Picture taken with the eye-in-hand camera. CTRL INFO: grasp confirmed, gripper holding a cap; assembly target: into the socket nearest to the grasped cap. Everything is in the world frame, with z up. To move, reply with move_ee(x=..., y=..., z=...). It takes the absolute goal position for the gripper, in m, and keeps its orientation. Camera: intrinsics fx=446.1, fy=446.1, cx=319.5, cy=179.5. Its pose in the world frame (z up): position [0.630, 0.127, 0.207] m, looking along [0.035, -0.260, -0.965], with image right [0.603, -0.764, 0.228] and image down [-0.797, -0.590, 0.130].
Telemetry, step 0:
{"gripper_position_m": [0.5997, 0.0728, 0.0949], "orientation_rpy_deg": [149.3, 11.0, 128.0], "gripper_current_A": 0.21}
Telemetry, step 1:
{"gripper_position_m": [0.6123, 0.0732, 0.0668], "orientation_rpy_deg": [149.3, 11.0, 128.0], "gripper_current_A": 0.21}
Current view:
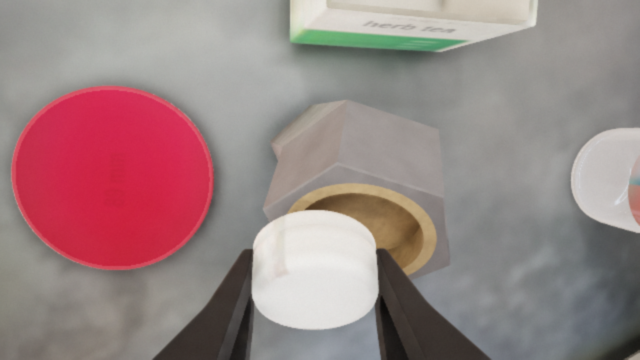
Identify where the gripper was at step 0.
[0.5997, 0.0728, 0.0949]
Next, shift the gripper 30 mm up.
move_ee(x=0.6123, y=0.0732, z=0.0968)
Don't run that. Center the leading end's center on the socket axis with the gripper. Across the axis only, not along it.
move_ee(x=0.6185, y=0.0602, z=0.0703)
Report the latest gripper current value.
0.21 A
